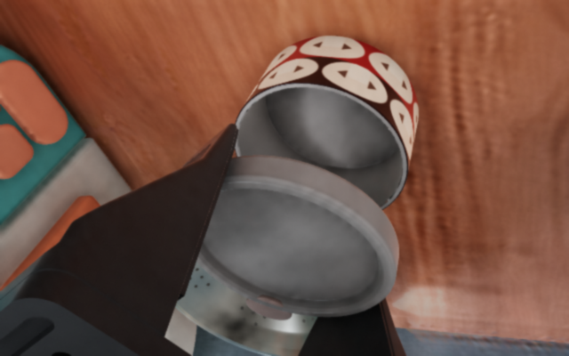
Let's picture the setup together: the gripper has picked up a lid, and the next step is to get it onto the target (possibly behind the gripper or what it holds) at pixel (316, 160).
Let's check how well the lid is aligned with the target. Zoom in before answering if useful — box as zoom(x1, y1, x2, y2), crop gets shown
zoom(140, 0, 480, 340)
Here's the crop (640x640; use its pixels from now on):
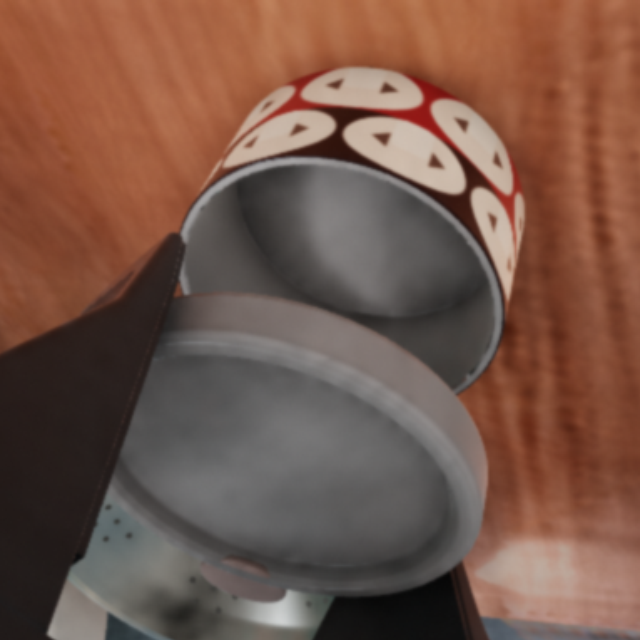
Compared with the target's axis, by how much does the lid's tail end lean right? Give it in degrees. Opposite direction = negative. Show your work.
Leading end at (281, 440)
10 mm back along its center line: (264, 490)
If it were straight, that would be at (262, 488)
The difference has a component of 2.1 px right
At about 6.37 px/mm, that's 2.1 / 6.37 = 0.3 mm
Its tail end leans asin(0.3 / 10) = 2° that way, so its leading end points left
Answer: 2
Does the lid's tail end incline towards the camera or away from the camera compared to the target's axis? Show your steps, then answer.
If it were straight, the lid would be seen about 54° from end-on
It's seen about 55° from end-on
Its tail end leans 55 - 54 = 1° away from the camera, so its leading end points towards the camera
Answer: away
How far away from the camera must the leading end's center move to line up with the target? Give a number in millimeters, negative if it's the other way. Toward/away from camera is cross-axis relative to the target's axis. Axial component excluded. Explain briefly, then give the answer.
Leading end at (281, 440), target at (332, 301)
Gap along the axis ≈ 31.5 mm
Pushed straight on, it lands at (330, 314)
Its miss has a component of 11.9 px away from the camera
Scale that way ≈ 3.81 px/mm
Offset = 11.9 / 3.81 = 3.1 mm
Answer: -3.1
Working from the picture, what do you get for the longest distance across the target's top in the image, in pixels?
342 px
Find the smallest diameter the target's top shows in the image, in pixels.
248 px
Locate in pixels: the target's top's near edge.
(384, 169)
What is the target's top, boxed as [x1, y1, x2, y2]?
[174, 155, 504, 417]
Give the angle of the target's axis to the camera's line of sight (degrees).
44 degrees
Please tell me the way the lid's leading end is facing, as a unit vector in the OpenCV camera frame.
[0.28, -0.70, 0.65]
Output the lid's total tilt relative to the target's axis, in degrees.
3 degrees
